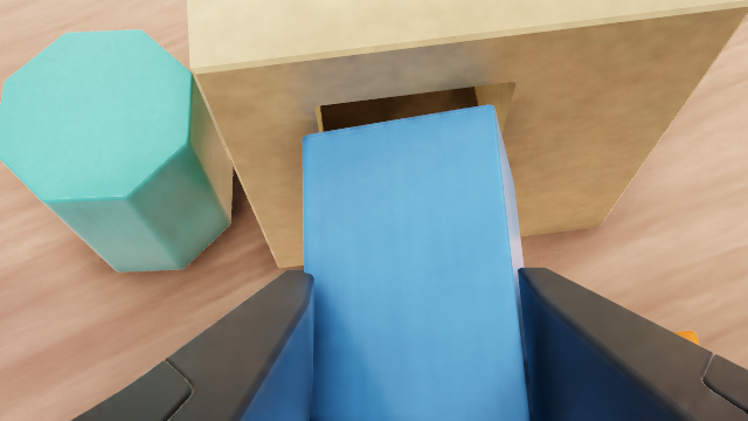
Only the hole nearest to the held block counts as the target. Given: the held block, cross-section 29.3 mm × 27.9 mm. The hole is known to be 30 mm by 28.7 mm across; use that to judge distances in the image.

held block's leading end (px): (416, 158)
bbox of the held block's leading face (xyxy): [300, 100, 513, 203]
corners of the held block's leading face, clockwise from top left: (300, 132), (493, 100), (513, 180), (357, 203)
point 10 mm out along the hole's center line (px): (422, 200)
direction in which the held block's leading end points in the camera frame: [-0.04, -0.93, 0.36]
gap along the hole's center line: 2.5 mm
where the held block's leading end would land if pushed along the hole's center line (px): (413, 144)

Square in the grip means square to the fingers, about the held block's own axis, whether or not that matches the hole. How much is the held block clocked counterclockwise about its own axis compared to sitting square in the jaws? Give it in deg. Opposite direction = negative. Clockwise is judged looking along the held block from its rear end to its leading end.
16

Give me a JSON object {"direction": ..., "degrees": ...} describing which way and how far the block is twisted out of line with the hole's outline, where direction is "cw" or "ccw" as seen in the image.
{"direction": "ccw", "degrees": 14}

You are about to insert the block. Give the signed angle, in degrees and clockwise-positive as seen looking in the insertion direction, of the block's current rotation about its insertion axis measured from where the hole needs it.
-14°

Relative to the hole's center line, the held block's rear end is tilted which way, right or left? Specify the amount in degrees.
left, 5°

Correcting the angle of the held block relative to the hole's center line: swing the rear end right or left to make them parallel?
right

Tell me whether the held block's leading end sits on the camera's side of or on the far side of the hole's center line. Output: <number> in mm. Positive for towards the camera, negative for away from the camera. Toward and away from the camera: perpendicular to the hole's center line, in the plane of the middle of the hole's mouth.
-0.6

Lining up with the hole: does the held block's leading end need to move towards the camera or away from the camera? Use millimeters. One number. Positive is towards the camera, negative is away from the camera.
0.6
